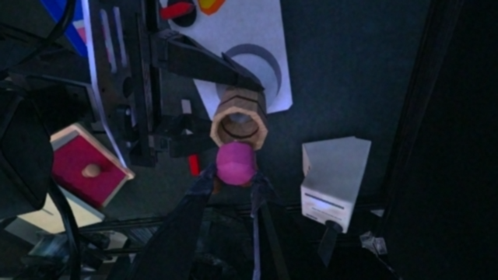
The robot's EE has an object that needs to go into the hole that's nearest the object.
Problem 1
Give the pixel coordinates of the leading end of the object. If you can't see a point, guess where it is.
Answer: (236, 149)
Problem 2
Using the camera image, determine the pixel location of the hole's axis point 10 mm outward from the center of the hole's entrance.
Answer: (237, 140)
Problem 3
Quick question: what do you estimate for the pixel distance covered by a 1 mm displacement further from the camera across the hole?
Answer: 1.1
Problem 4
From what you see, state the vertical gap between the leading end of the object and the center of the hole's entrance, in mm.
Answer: 7.2
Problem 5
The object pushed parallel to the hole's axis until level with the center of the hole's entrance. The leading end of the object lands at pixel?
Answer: (237, 143)
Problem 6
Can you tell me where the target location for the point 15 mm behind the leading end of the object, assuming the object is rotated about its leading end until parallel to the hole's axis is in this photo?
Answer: (234, 162)
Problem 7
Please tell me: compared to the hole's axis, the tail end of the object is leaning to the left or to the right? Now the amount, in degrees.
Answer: 5° right
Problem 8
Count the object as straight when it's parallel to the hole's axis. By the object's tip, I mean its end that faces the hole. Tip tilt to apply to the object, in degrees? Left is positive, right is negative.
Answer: -5°
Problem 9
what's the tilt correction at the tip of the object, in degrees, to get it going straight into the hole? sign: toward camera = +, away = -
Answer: -15°
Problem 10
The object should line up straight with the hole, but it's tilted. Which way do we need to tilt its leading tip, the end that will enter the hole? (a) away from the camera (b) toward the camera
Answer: a
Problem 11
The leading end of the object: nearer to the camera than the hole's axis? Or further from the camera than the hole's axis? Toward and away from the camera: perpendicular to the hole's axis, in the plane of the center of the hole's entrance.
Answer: Further
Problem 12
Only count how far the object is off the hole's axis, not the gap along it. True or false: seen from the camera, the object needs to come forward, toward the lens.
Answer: True
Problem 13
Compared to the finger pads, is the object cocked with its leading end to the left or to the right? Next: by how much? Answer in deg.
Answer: 0°
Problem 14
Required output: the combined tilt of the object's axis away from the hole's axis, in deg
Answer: 16
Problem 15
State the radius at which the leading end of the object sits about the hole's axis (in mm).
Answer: 9.7
